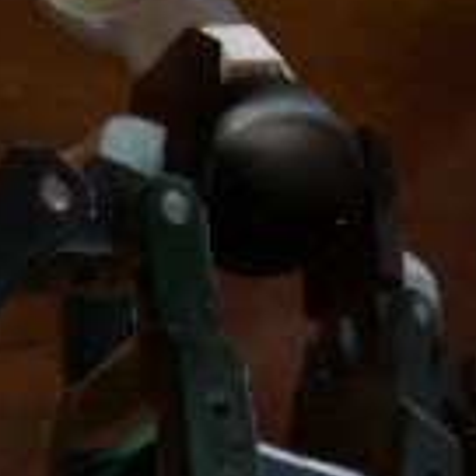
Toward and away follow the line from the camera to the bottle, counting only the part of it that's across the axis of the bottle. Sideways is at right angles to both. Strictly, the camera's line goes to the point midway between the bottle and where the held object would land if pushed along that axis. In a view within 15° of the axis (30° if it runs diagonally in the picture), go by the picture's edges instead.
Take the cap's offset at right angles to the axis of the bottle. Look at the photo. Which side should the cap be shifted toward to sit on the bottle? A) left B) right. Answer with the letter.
B

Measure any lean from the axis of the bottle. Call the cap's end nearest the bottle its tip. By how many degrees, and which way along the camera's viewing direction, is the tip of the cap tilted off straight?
15° away from the camera

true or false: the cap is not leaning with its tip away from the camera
false

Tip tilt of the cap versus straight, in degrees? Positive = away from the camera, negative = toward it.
+15°
